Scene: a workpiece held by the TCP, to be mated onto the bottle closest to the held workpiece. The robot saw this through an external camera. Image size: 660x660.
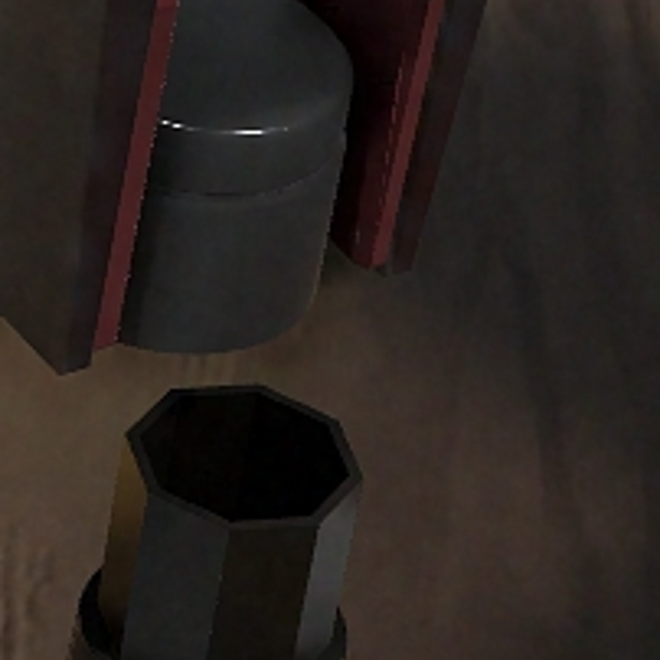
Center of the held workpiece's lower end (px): [166, 260]
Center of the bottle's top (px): [244, 455]
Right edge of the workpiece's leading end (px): [316, 288]
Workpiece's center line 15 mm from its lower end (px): [187, 141]
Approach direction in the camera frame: [-0.21, 0.79, 0.58]
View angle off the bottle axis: 51.8°
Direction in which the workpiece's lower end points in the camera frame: [-0.22, 0.79, 0.57]
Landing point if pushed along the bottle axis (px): [128, 488]
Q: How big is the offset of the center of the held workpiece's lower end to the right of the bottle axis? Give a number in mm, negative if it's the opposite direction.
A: -11.5
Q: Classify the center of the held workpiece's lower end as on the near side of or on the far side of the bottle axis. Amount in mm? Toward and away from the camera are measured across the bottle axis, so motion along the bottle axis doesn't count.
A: Near side, 8.9 mm
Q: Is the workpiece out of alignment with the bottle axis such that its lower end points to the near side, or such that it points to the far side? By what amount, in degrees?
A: Near side, 0.3°
